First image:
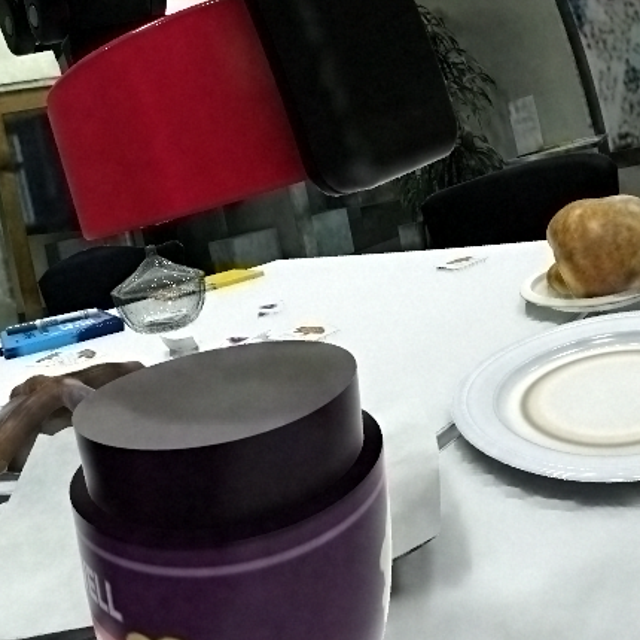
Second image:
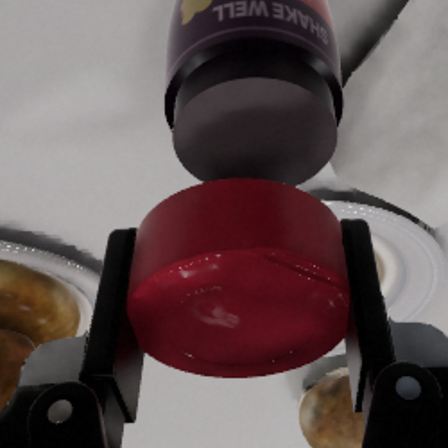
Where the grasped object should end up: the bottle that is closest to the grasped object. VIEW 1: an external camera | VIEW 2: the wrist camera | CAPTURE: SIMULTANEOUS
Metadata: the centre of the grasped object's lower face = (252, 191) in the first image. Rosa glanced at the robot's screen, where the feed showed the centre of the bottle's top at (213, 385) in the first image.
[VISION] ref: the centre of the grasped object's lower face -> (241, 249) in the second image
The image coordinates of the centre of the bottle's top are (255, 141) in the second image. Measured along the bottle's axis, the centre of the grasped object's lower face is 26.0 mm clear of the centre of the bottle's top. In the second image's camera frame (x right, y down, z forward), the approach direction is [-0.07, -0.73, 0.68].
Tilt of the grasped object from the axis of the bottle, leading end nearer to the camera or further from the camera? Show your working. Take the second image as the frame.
Leading end at (241, 249)
20 mm back along its center line: (241, 323)
If it were straight, that would be at (242, 326)
The difference has a component of 2.6 px nearer to the camera
At about 2.26 px/mm, that's 2.6 / 2.26 = 1.2 mm
Its back end leans asin(1.2 / 20) = 3° that way, so its leading end points further from the camera
So: further

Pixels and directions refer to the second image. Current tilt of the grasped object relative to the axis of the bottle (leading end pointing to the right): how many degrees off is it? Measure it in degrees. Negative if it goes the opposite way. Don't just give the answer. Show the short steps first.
Leading end at (241, 249)
20 mm back along its center line: (241, 323)
If it were straight, that would be at (242, 326)
The difference has a component of 0.1 px to the left
At about 4.64 px/mm, that's 0.1 / 4.64 = 0.0 mm
Its back end leans asin(0.0 / 20) = 0° that way
So: 0

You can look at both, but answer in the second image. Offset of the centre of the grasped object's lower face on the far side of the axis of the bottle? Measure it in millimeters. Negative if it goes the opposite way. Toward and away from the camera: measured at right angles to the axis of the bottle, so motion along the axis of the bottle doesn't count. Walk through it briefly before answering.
The second image: leading end at (241, 249), bottle at (255, 141)
The first image: leading end at (252, 191), bottle at (213, 385)
Let g be the gap along the axis, d the offset away from the second image's camera, and s the offset to the right in the second image
s ≈ -4.2 mm
In the second image it looks 25.7 mm out along the axis: 0.71 g + 0.7 d + 0.01 s = 25.7
In the first image it looks 11.1 mm across the axis (right is positive): 0.9 d - 0.43 s = 11.1
Solving: g = 26.1 mm, d = 10.3 mm
So: 10.3

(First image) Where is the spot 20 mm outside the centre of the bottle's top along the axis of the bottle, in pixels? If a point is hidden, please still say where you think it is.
(186, 250)

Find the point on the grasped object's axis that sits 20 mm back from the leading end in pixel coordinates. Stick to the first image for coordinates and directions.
(209, 57)

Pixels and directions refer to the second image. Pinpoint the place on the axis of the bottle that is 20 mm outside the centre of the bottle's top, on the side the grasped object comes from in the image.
(258, 202)

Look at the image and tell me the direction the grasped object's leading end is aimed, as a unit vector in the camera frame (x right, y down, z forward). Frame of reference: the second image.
[-0.07, -0.69, 0.72]

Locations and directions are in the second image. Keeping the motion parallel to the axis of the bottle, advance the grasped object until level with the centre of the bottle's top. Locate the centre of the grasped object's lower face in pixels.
(240, 169)

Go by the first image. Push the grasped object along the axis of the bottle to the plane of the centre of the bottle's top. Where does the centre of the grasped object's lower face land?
(286, 367)

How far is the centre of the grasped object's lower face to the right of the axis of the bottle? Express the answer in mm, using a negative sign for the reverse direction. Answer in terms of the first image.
11.0

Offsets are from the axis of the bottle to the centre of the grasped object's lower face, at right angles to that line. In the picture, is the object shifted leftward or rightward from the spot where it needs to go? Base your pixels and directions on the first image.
It's shifted rightward.
